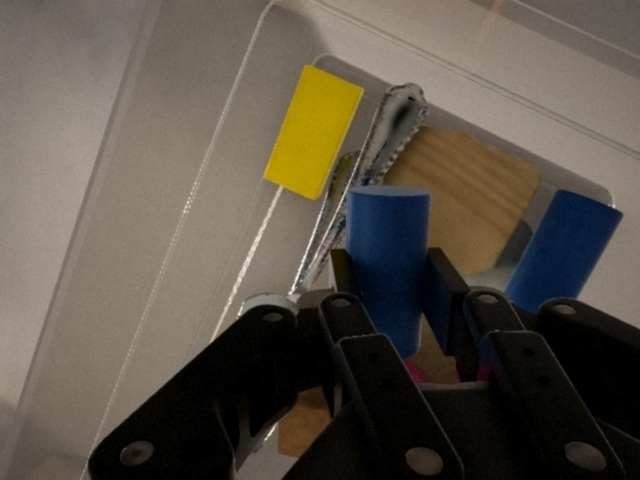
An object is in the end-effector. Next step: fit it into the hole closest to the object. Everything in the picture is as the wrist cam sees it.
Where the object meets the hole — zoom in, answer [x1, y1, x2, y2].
[270, 170, 580, 480]
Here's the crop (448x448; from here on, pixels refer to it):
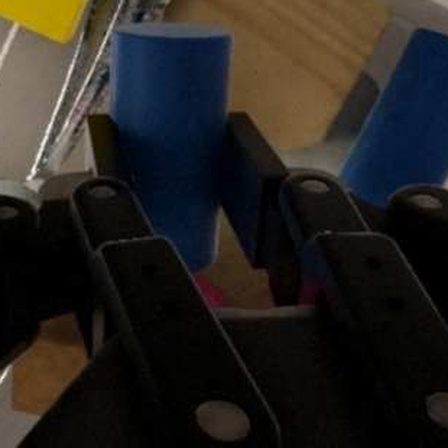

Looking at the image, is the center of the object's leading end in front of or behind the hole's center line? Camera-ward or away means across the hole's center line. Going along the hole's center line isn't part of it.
behind

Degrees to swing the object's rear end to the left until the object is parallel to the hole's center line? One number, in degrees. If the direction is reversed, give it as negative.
0

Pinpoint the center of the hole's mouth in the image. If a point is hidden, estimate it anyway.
(156, 297)

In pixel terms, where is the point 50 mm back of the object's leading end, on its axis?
(170, 61)

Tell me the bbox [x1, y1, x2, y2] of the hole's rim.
[98, 270, 215, 329]

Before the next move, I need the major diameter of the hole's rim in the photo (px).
117 px

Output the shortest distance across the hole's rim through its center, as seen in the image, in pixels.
58 px

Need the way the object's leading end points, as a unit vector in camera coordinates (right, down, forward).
[-0.02, 0.97, 0.24]

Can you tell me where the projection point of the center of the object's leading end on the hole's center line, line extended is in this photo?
(159, 255)

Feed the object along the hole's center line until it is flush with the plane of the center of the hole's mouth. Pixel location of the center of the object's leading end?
(157, 293)
